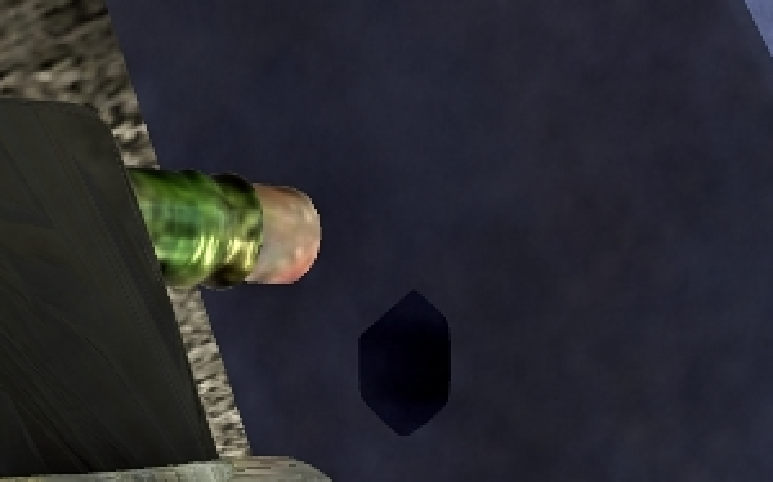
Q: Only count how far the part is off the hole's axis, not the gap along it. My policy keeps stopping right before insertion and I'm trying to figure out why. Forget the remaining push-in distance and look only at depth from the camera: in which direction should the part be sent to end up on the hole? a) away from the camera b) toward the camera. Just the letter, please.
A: a
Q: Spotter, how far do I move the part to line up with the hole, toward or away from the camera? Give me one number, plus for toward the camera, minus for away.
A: -8 mm
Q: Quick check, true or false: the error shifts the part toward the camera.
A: True
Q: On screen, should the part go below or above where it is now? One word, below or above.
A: below
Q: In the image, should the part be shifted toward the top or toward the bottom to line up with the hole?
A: Toward the bottom
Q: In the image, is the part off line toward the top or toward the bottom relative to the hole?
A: Toward the top
